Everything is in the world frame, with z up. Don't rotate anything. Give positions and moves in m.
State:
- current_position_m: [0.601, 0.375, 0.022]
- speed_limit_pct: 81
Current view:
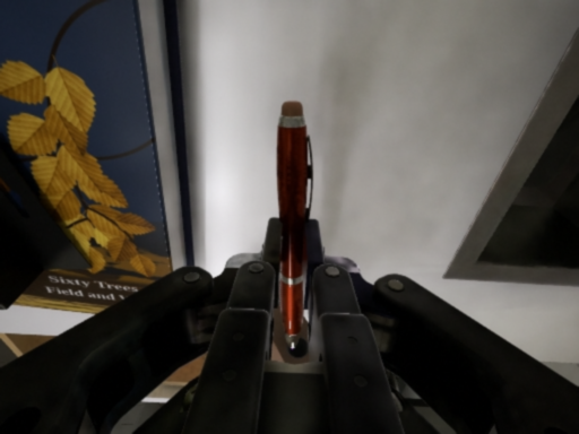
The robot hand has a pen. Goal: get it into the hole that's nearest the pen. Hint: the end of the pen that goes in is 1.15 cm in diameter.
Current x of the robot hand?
0.601 m

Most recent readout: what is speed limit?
81%
